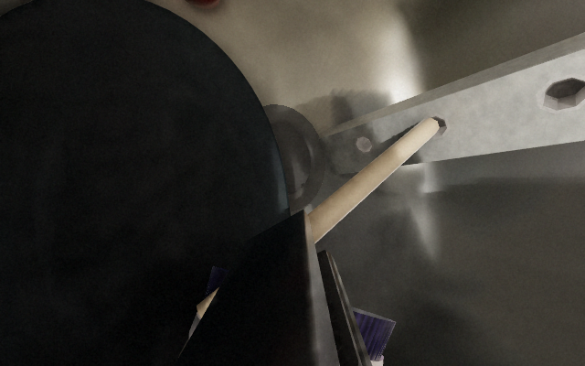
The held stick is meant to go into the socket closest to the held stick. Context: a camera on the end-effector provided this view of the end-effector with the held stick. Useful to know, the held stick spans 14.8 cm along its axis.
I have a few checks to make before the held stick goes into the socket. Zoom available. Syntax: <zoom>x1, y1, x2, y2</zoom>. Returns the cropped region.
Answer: <zoom>390, 70, 490, 170</zoom>
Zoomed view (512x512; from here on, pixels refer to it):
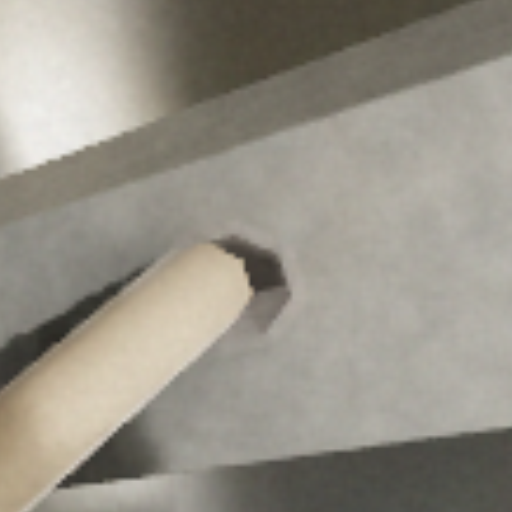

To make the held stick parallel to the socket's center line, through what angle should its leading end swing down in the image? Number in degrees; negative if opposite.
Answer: +5

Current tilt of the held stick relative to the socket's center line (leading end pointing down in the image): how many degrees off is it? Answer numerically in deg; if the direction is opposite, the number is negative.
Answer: -5

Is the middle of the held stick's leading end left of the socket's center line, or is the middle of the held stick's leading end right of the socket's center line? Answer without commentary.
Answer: left

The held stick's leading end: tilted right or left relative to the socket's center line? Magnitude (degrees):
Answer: right, 7°

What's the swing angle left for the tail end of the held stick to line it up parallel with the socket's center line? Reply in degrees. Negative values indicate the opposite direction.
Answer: -7

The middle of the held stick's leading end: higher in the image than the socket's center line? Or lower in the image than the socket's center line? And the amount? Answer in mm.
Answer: higher, 0.4 mm

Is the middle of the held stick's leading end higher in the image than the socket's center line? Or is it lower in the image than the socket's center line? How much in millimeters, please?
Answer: higher, 0.4 mm

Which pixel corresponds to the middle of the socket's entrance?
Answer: (224, 291)

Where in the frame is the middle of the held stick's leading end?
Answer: (201, 287)

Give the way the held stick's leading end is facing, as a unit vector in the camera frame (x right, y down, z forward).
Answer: [0.74, -0.53, 0.42]

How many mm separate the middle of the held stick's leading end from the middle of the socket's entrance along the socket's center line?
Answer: 1.8 mm

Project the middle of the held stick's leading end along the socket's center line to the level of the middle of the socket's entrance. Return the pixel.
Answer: (206, 281)
